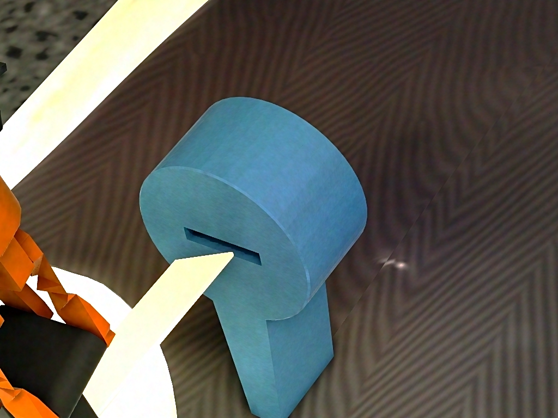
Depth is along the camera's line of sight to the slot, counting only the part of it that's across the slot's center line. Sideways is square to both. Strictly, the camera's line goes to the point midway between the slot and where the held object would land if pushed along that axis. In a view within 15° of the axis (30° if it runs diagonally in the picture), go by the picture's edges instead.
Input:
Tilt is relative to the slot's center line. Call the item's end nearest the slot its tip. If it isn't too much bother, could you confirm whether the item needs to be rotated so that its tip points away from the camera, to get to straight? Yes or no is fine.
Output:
No

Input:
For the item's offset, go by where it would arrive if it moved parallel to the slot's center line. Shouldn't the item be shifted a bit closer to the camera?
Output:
Yes

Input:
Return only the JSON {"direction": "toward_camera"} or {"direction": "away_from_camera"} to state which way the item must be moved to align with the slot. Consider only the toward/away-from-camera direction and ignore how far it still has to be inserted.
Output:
{"direction": "toward_camera"}

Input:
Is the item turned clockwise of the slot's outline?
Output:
No.

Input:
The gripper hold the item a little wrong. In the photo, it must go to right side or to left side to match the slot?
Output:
Right side

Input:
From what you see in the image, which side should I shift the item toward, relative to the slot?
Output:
The right
